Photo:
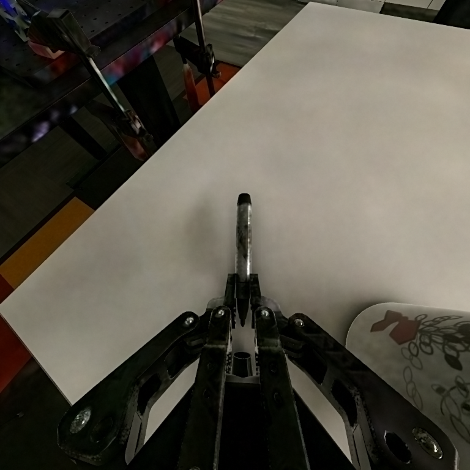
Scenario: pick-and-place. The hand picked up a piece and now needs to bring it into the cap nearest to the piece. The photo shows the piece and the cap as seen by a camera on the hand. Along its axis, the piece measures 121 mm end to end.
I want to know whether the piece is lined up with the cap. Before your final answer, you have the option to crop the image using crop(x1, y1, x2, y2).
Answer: crop(200, 290, 300, 390)
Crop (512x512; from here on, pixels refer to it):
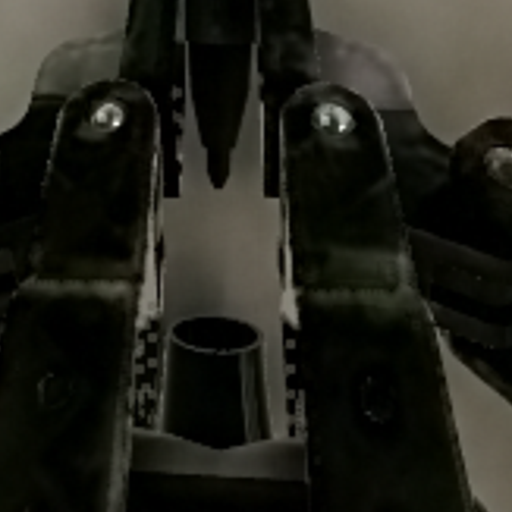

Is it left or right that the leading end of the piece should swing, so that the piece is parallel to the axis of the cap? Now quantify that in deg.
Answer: Left, 0.5°

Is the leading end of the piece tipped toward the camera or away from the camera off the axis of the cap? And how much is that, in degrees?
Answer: Away, 7.5°

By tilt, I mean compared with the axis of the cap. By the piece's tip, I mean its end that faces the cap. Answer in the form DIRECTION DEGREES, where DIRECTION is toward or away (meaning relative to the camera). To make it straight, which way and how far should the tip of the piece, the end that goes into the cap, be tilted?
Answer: toward 7.5

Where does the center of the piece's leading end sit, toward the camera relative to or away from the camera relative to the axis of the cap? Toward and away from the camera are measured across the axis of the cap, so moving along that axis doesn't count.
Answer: Toward

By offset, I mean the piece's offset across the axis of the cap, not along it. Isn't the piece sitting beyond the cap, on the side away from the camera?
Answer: No
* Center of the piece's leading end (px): (218, 189)
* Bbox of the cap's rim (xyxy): [172, 317, 257, 350]
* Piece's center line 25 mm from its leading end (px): (220, 28)
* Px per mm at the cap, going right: 6.2
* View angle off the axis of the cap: 72.2°
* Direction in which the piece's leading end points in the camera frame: [-0.03, 0.98, -0.22]

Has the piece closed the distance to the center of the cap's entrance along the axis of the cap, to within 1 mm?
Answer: No
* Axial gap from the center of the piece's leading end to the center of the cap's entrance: 21 mm
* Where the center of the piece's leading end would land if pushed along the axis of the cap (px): (215, 344)
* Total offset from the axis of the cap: 5 mm
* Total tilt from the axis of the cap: 7.5°
